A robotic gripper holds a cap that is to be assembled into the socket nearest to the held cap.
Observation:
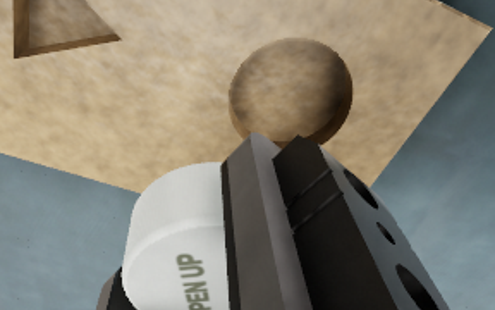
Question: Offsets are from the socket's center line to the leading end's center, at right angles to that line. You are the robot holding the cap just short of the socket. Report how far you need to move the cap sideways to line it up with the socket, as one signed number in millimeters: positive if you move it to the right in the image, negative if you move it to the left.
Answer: +18.8 mm
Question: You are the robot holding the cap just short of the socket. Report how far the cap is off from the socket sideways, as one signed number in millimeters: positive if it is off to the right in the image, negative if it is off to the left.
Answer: -18.8 mm
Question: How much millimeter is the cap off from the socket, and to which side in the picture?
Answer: 18.8 mm to the left
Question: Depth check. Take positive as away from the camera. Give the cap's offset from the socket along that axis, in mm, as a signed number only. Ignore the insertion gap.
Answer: +5.4
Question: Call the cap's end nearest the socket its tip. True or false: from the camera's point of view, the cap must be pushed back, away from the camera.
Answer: False
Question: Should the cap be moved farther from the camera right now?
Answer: No
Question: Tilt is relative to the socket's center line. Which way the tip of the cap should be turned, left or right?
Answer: It should be turned to the right.
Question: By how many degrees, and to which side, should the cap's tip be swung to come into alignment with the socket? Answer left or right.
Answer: 4 degrees, right
